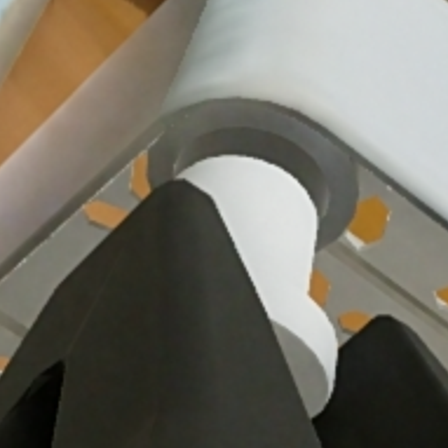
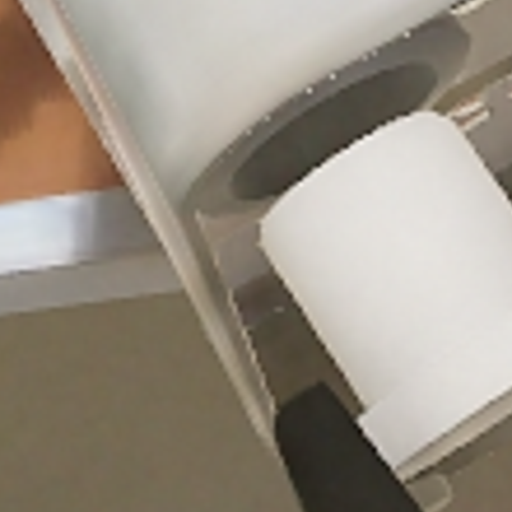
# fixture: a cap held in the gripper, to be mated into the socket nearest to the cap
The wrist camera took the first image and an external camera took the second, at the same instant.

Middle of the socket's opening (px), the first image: (250,188)
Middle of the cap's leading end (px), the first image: (242,204)
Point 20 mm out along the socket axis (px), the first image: (199,390)
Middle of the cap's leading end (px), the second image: (348,171)
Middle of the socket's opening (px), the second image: (333,131)
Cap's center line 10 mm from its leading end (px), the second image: (446,317)
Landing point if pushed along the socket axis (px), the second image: (325,134)
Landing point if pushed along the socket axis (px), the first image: (248,182)
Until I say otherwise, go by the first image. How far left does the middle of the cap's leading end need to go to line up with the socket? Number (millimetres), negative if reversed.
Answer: -0.3
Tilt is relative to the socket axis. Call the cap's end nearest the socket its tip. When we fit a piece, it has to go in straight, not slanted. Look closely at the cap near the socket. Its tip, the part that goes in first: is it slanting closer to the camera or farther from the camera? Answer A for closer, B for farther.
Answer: A
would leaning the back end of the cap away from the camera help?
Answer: no
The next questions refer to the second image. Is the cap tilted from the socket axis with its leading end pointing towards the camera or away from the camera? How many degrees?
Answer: 3° towards
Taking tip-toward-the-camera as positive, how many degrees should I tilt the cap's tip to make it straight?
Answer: -3 degrees
